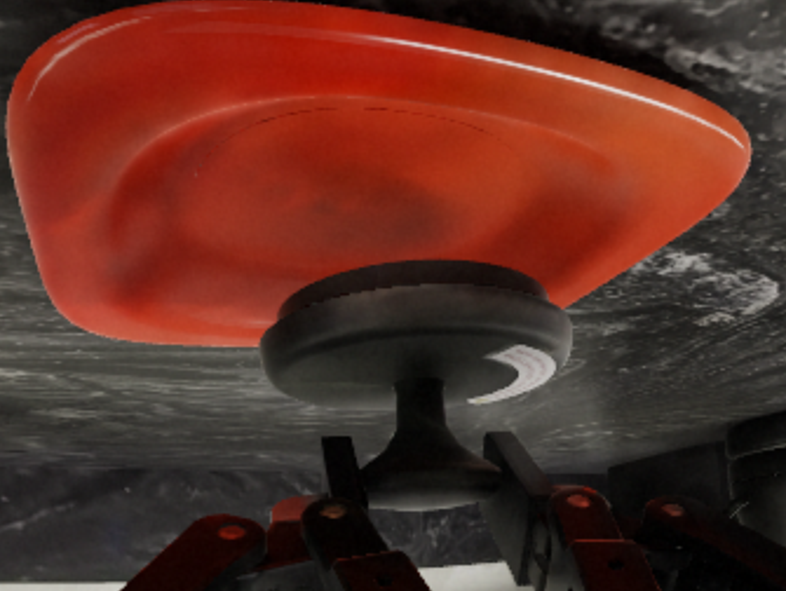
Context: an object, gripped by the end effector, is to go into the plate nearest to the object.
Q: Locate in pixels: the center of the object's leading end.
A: (413, 316)

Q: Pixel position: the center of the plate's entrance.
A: (357, 259)

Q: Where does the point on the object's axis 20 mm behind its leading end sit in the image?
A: (419, 395)

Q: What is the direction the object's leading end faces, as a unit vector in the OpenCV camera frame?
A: [-0.03, -0.98, 0.20]

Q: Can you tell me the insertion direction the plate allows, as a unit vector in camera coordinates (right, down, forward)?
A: [-0.04, -0.98, 0.19]

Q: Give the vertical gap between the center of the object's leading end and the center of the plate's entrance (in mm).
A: 11.2 mm

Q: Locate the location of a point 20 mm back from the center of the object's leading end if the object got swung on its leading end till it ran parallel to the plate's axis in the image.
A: (420, 396)

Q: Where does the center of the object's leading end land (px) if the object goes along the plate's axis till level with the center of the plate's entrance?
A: (409, 273)

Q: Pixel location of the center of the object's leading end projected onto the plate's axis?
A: (361, 303)

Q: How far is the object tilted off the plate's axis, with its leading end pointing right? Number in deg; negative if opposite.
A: 0.6

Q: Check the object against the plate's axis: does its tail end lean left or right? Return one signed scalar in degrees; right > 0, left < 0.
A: -0.6

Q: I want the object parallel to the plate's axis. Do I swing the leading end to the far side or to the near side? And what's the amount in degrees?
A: near side, 1.0°

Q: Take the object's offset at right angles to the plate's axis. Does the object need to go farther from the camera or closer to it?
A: Closer to the camera, by 11.7 mm.

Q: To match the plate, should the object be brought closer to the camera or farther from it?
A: Closer
